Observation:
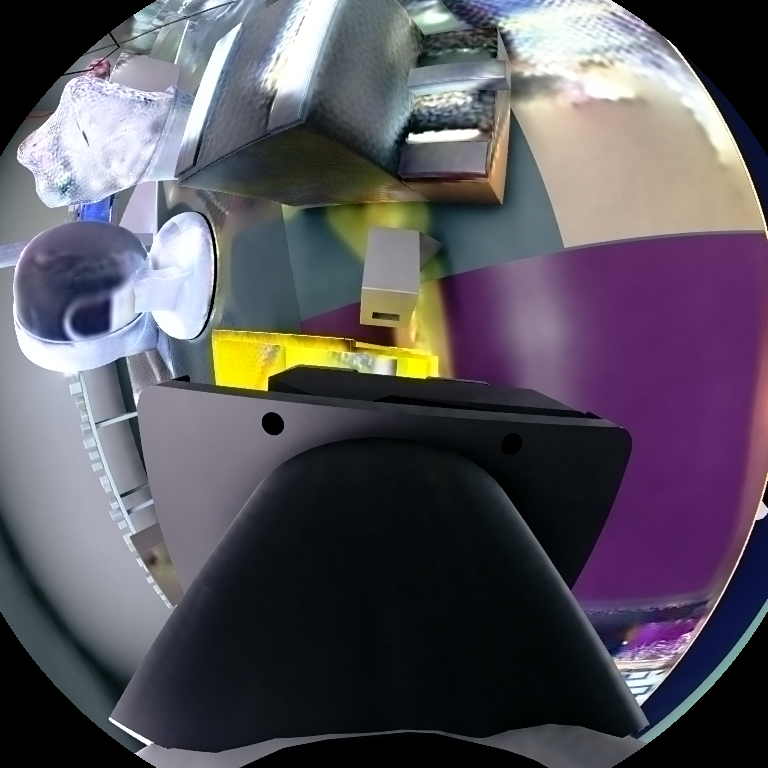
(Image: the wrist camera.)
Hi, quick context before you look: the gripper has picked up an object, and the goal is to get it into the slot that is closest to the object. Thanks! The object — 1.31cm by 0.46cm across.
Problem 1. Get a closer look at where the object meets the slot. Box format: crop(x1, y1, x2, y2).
crop(350, 290, 450, 390)
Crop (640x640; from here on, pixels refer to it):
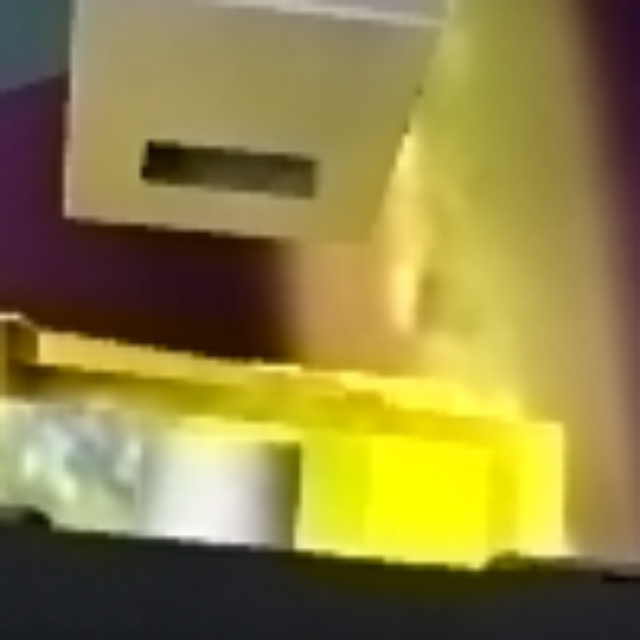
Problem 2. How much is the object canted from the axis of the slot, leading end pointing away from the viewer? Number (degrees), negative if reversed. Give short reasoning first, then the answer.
Leading end at (223, 446)
10 mm back along its center line: (212, 566)
If it were straight, that would be at (216, 562)
The difference has a component of 4.8 px away from the viewer
At about 4.22 px/mm, that's 4.8 / 4.22 = 1.1 mm
Its tail end leans asin(1.1 / 10) = 6° that way, so its leading end points toward the viewer
Answer: -6
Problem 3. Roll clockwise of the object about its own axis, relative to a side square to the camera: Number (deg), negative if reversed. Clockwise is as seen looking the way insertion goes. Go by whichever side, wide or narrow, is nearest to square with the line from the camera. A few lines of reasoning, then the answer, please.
Across its leading end, its midline runs from (143, 439) to (303, 452)
Square to the camera, that would run from (143, 439) to (303, 453)
So it's rolled about 1° anticlockwise
Answer: -1
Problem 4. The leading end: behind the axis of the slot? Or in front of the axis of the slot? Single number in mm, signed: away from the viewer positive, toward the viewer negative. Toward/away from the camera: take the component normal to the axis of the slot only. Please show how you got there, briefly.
Leading end at (223, 446), slot at (233, 170)
Gap along the axis ≈ 23.5 mm
Pushed straight in, it lands at (238, 195)
Its miss has a component of 24.2 px away from the viewer
Scale that way ≈ 5.98 px/mm
Offset = 24.2 / 5.98 = 4.0 mm
Answer: 4.0
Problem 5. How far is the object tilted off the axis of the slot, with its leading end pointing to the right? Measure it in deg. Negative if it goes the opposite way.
1
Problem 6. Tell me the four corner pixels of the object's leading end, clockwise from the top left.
(142, 431), (304, 444), (302, 460), (144, 447)
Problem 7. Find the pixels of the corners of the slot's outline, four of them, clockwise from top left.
(144, 140), (330, 159), (319, 200), (139, 182)
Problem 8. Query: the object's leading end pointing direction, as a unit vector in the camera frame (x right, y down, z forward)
[0.08, -0.97, 0.21]
